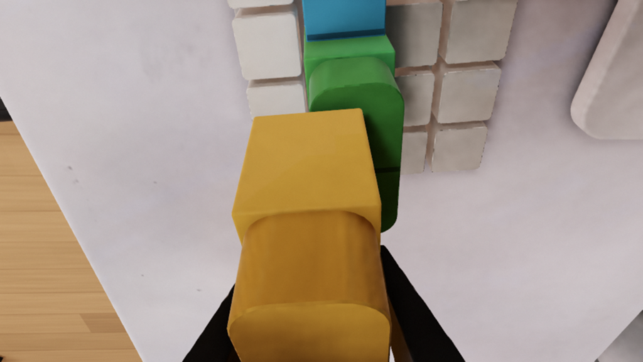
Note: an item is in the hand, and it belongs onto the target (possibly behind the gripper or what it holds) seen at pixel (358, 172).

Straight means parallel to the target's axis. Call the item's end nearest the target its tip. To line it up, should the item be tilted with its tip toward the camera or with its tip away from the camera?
Tilt it 2° with its tip away from the camera.
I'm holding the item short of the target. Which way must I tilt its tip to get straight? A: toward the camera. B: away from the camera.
B
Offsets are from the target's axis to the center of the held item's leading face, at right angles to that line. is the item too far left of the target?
yes
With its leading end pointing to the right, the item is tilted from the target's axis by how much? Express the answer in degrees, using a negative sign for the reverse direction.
1
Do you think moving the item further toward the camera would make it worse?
No
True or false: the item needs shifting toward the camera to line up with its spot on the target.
True
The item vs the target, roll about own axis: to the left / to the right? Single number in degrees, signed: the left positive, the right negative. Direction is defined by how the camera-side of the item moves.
1
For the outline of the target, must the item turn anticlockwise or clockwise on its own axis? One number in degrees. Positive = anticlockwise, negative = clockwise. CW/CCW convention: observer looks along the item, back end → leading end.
-1
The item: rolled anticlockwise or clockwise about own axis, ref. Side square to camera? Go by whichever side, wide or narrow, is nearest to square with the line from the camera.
anticlockwise
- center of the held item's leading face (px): (317, 196)
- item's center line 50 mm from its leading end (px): (318, 350)
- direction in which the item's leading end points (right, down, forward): [-0.01, -0.64, 0.77]
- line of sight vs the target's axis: 37 degrees
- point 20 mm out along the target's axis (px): (365, 214)
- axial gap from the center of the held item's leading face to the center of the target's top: 4.8 mm
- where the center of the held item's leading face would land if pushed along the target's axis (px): (317, 187)
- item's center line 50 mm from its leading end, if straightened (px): (322, 346)
